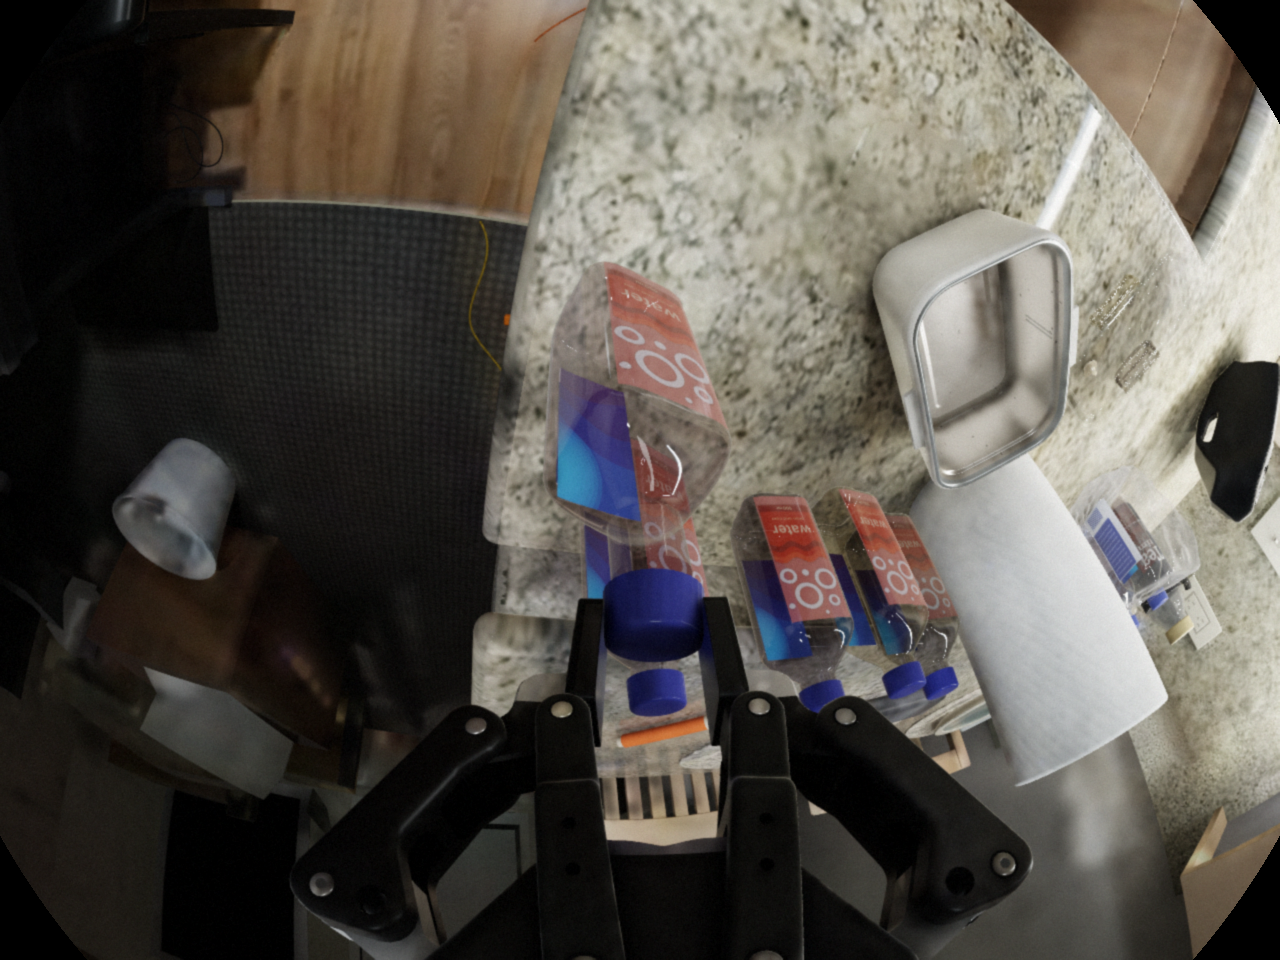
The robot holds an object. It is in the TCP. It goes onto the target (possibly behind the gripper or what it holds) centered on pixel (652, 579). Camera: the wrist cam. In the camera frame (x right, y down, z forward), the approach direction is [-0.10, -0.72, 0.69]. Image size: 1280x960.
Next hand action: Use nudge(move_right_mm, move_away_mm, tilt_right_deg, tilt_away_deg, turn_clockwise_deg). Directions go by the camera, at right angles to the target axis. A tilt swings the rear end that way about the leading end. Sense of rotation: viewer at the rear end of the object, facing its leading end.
nudge(0.3, -0.1, 6, -1, 0)
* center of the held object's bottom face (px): (653, 595)
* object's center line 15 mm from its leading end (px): (654, 639)
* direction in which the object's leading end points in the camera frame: [0.00, -0.74, 0.67]
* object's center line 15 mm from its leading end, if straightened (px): (659, 638)
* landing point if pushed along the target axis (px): (651, 579)
